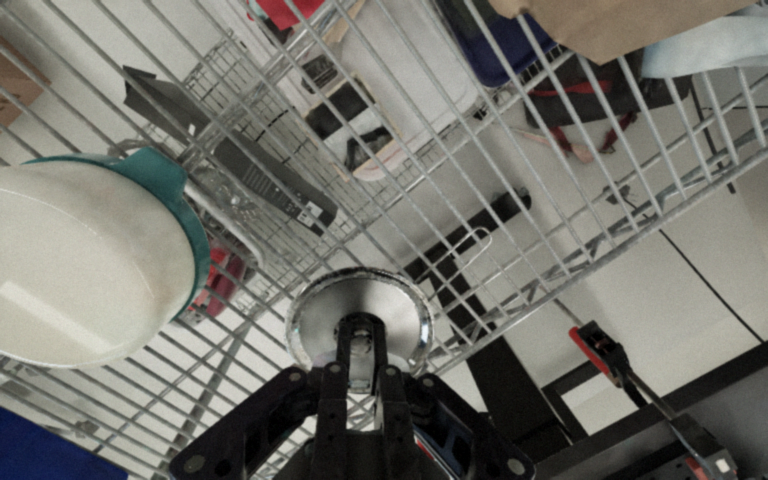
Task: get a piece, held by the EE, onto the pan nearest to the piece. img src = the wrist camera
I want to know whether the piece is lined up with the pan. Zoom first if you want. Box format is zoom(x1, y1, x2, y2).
zoom(170, 110, 520, 460)
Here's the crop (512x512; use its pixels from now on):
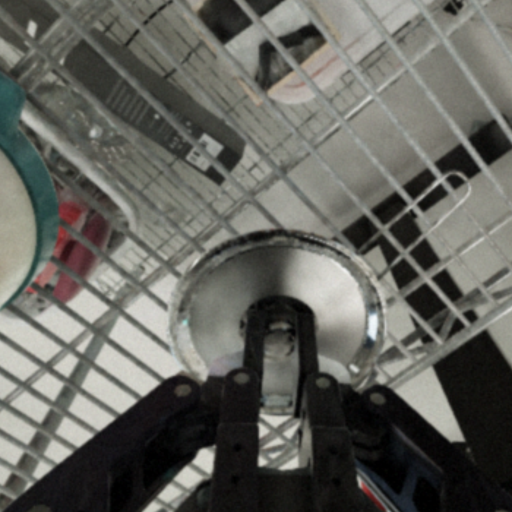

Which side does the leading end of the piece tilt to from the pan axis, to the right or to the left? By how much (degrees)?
0°

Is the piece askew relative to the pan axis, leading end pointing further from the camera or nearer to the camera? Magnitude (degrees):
1° further

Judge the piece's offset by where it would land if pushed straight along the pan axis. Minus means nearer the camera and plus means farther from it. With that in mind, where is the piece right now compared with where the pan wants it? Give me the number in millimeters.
-24.2 mm

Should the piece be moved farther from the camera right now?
Yes
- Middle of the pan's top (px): (286, 344)
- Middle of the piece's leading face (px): (278, 323)
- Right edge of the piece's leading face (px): (371, 322)
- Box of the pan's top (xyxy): [187, 258, 382, 417]
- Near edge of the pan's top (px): (287, 258)
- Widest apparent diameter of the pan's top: 195 px
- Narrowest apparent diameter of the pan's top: 158 px
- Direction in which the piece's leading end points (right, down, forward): [-0.06, -0.35, 0.94]
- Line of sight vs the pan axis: 40°
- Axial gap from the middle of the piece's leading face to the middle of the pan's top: 15.1 mm
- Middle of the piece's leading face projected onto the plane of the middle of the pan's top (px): (279, 304)
